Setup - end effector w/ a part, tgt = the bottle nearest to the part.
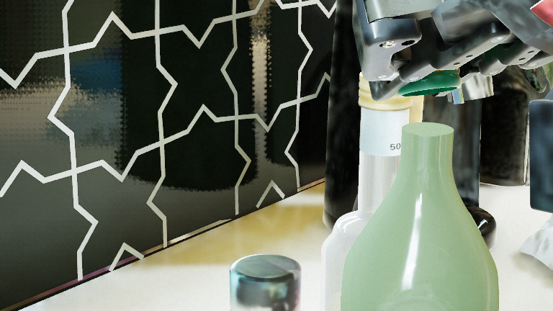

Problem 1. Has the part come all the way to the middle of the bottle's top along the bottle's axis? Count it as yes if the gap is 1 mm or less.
No
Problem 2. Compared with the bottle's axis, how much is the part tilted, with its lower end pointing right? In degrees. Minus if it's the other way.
10.2
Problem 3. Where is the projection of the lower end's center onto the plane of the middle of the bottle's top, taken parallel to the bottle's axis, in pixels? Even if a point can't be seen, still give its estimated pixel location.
[427, 128]
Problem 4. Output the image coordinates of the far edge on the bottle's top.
[427, 122]
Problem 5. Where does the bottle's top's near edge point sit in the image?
[427, 135]
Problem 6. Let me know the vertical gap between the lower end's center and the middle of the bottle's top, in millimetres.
19 mm
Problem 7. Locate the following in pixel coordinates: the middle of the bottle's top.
[427, 128]
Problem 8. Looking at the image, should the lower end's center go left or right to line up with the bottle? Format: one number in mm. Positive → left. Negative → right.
0
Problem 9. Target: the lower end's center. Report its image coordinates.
[429, 91]
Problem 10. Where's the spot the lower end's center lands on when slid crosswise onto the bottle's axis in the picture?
[429, 91]
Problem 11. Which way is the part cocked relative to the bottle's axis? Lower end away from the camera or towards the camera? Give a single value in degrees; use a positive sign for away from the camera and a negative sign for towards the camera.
-18.2
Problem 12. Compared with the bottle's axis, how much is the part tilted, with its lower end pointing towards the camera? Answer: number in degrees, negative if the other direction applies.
18.2
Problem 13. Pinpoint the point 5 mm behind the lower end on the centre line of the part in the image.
[428, 81]
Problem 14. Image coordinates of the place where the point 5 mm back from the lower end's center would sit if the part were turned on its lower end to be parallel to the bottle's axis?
[430, 81]
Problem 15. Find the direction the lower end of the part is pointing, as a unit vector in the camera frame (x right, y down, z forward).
[0.12, 0.99, -0.05]
